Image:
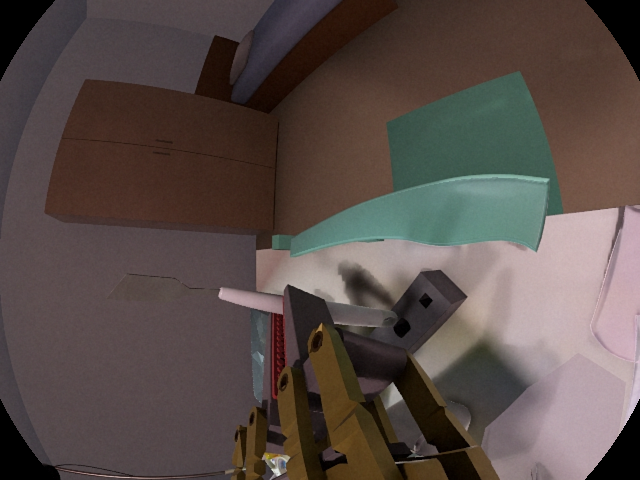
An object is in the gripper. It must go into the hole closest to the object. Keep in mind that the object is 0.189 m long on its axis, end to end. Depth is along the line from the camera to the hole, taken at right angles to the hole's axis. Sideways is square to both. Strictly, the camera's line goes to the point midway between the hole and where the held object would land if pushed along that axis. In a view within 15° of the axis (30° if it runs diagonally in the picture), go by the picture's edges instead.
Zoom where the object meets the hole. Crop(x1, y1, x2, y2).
crop(340, 270, 440, 370)
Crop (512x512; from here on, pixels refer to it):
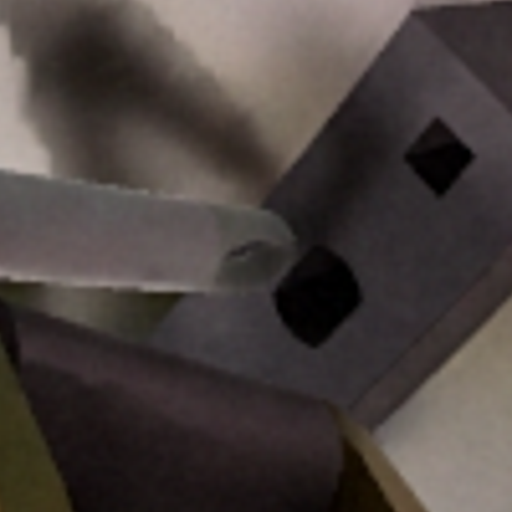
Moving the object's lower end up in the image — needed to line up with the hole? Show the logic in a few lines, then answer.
Leading end at x=281, y=253, hole at x=316, y=297
Gap along the axis ≈ 3.7 mm
Pushed straight in, it lands at x=294, y=249
Its miss has a component of 51.9 px up in the image
Scale that way ≈ 6.13 px/mm
Offset = 51.9 / 6.13 = 8.5 mm
So: no
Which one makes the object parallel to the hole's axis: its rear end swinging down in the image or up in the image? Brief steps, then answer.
Leading end at x=281, y=253
50 mm back along its center line: x=58, y=232
If it were straight, that would be at x=58, y=320
The difference has a component of 84.2 px up in the image
At about 7.56 px/mm, that's 84.2 / 7.56 = 11.1 mm
Its rear end leans asin(11.1 / 50) = 13° that way, so its leading end points down in the image
So: down
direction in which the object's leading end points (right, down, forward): [0.79, 0.28, 0.55]
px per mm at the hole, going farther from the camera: 5.1
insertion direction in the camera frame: [0.79, 0.06, 0.61]
